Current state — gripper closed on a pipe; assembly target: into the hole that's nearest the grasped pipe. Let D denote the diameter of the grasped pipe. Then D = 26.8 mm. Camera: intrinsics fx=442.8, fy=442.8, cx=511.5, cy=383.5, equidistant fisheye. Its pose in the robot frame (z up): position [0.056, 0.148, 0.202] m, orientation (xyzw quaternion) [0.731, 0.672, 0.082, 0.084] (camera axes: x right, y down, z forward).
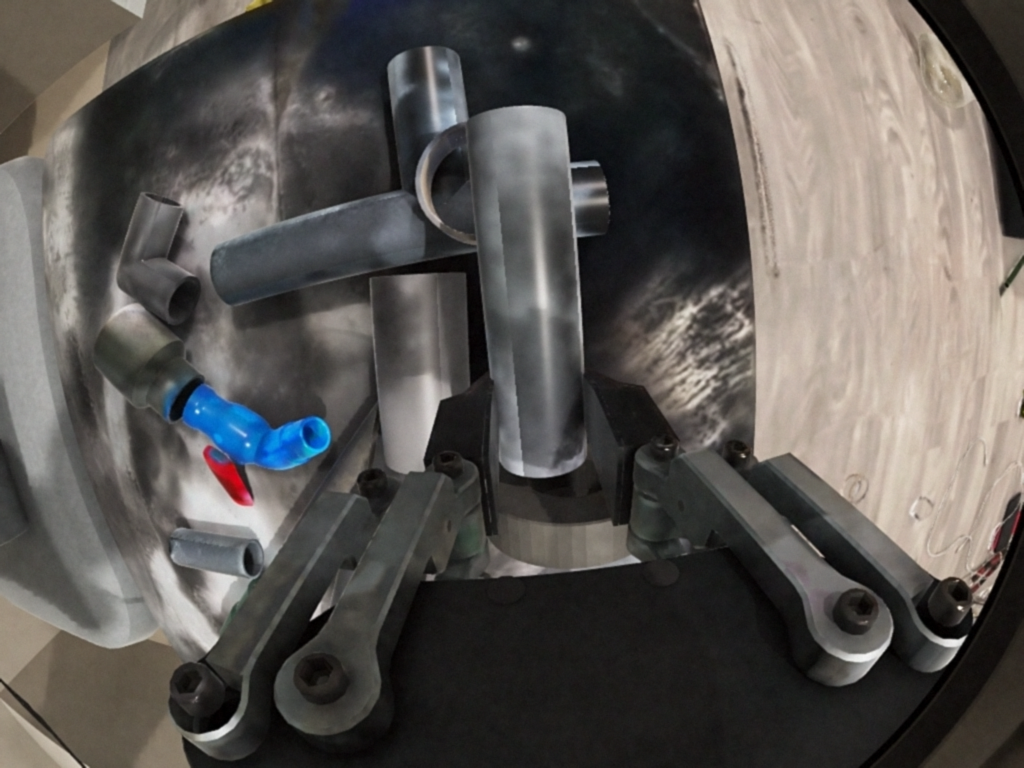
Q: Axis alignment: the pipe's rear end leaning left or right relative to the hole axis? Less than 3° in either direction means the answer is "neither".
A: neither
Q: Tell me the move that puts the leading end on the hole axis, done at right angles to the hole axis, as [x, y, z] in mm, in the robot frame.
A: [0.0, 8.4, -2.1]
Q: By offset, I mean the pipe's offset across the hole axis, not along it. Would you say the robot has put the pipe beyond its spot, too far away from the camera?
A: No
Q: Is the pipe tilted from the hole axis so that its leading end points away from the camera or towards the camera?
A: away
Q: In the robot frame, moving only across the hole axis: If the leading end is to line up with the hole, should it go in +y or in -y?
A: +y
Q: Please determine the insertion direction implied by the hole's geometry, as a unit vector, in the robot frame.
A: [1.00, 0.00, 0.00]
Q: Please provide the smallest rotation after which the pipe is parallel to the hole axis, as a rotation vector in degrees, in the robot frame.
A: [0, -5, 0]
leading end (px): [543, 455]
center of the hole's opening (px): [570, 476]
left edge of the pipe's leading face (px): [500, 458]
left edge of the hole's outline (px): [527, 478]
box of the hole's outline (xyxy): [527, 459, 613, 497]
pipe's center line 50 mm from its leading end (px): [530, 292]
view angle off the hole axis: 64.1°
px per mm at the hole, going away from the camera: 1.4
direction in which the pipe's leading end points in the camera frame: [0.09, 0.94, 0.32]
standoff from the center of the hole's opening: 8.9 mm
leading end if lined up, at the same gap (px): [569, 450]
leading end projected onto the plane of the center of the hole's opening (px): [544, 481]
